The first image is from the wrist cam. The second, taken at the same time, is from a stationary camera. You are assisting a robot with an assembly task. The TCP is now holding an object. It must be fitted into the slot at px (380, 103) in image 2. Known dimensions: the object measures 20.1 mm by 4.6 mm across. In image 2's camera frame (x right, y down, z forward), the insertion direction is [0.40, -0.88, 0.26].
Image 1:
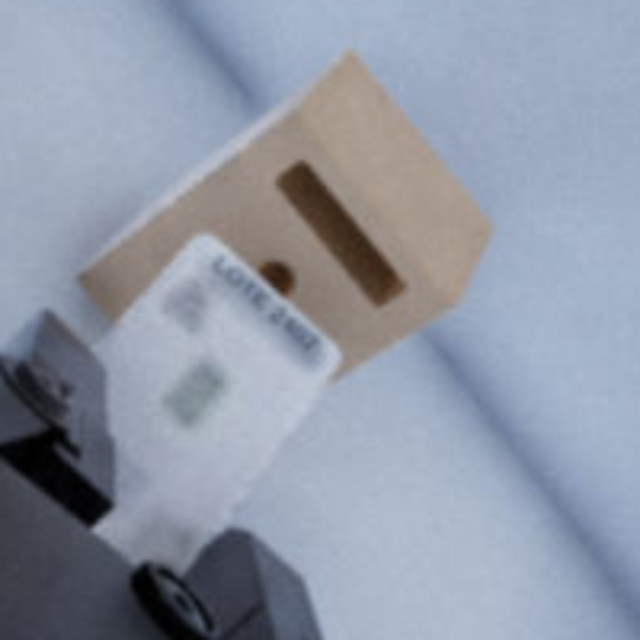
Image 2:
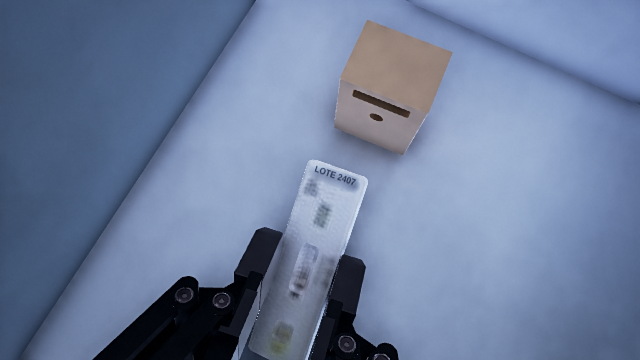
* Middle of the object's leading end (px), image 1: (268, 297)
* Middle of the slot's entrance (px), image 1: (340, 234)
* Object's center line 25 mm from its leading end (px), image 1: (132, 465)
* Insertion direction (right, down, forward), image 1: [0.36, -0.43, 0.83]
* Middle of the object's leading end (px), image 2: (339, 168)
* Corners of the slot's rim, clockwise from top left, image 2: (353, 89), (410, 111), (407, 118), (352, 96)
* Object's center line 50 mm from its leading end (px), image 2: (291, 311)
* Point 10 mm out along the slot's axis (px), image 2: (370, 128)
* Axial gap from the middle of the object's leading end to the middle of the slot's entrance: 28 mm
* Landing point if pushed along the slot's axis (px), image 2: (371, 94)
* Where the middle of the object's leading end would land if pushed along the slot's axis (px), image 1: (342, 195)
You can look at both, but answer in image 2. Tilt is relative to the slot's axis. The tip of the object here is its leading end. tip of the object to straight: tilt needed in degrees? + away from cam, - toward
+22°
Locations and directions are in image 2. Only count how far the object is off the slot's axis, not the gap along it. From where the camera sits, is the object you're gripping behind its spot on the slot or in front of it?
In front
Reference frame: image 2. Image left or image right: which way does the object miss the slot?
Image left
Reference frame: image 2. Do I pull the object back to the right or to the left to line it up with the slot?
right
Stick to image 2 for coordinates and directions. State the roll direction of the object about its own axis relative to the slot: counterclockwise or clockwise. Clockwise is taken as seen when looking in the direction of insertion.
Counterclockwise
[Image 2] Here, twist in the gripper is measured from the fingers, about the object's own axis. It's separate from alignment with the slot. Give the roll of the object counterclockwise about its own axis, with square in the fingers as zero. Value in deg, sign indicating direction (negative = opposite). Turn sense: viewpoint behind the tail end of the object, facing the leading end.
11
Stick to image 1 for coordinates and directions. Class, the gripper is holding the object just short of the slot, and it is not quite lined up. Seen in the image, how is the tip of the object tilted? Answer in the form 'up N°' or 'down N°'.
up 18°
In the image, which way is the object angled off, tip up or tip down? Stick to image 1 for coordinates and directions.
Tip up
